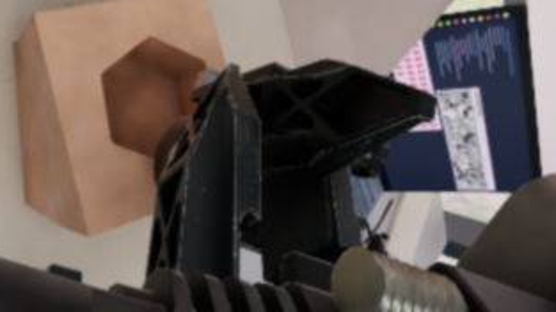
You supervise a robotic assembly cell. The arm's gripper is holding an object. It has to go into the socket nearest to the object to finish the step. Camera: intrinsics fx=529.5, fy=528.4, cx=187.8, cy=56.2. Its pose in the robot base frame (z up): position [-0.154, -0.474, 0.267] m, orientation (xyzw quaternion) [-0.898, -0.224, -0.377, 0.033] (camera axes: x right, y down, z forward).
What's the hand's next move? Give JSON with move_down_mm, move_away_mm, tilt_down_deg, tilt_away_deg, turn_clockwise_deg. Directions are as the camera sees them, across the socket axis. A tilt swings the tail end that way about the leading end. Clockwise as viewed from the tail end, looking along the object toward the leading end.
{"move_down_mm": -33.8, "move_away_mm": -12.9, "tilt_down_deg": 1, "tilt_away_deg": 0, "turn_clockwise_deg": 0}

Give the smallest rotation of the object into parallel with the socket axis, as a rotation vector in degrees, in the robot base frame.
[1, 0, 0]

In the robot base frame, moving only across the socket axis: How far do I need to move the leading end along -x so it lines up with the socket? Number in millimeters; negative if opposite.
25

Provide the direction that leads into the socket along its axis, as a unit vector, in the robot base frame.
[0.41, -0.14, -0.90]
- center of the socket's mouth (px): (161, 99)
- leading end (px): (201, 167)
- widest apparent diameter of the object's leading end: 108 px
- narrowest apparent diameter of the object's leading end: 94 px
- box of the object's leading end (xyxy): [152, 114, 246, 222]
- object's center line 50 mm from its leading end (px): (260, 162)
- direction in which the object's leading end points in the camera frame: [-0.42, 0.22, 0.88]
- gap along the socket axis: 3 mm
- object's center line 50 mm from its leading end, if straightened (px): (260, 164)
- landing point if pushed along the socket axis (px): (198, 167)
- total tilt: 1 deg
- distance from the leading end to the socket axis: 36 mm
